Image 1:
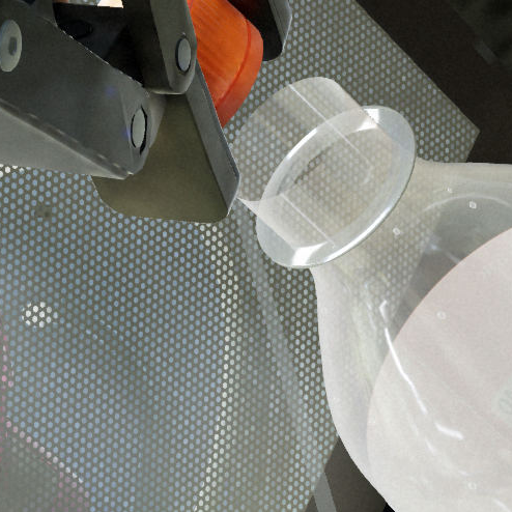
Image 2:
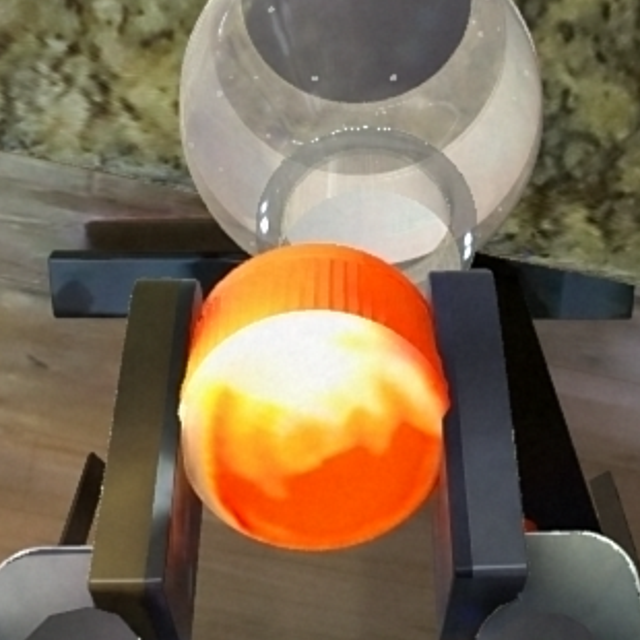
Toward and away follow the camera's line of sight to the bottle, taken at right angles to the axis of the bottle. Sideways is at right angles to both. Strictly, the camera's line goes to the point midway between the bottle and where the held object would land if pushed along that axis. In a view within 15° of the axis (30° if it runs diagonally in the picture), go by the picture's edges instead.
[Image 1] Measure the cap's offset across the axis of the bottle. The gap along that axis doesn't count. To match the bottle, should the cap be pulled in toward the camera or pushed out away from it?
Pushed out

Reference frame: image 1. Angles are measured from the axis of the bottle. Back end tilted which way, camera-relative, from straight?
Away from the camera.

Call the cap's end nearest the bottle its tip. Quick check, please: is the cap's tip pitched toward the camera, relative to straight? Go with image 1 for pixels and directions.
Yes

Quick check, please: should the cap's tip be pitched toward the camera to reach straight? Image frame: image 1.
No

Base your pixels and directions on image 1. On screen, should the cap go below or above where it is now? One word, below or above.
above

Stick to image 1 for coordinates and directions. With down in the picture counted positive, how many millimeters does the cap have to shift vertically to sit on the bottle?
-5.1 mm
